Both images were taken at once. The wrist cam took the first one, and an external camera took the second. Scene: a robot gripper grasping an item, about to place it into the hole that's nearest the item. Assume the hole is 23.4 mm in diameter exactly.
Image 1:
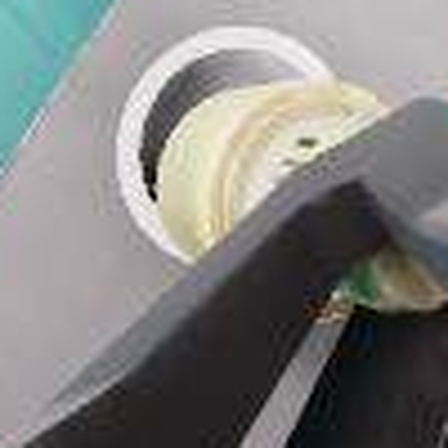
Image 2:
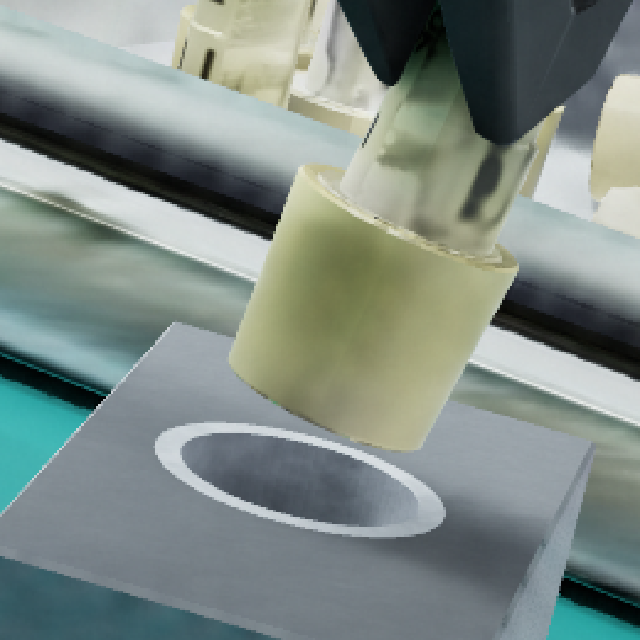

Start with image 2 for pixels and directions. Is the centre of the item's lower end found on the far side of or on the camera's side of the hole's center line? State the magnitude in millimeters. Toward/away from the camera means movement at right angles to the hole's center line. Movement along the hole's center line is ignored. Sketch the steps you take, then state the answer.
Leading end at (323, 404), hole at (299, 478)
Gap along the axis ≈ 8.5 mm
Pushed straight in, it lands at (302, 490)
Its miss has a component of 10.4 px towards the camera
Scale that way ≈ 3.22 px/mm
Offset = 10.4 / 3.22 = 3.2 mm
Final answer: camera's side, 3.2 mm
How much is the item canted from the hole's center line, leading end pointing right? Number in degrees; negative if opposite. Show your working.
Leading end at (323, 404)
30 mm back along its center line: (457, 113)
If it were straight, that would be at (399, 97)
The difference has a component of 60.3 px right
At about 10.96 px/mm, that's 60.3 / 10.96 = 5.5 mm
Its rear end leans asin(5.5 / 30) = 11° that way, so its leading end points left
Final answer: -11
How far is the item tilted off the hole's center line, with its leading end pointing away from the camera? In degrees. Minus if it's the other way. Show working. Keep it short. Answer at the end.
If it were straight, the item would be seen about 74° from end-on
It's seen about 78° from end-on
Its rear end leans 78 - 74 = 4° away from the camera, so its leading end points towards the camera
Final answer: -4
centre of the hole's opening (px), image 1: (238, 145)
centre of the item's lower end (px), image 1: (242, 179)
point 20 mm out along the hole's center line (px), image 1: (272, 157)
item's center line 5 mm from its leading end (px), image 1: (259, 183)
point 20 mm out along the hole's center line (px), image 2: (349, 277)
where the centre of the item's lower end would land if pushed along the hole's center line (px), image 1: (229, 172)
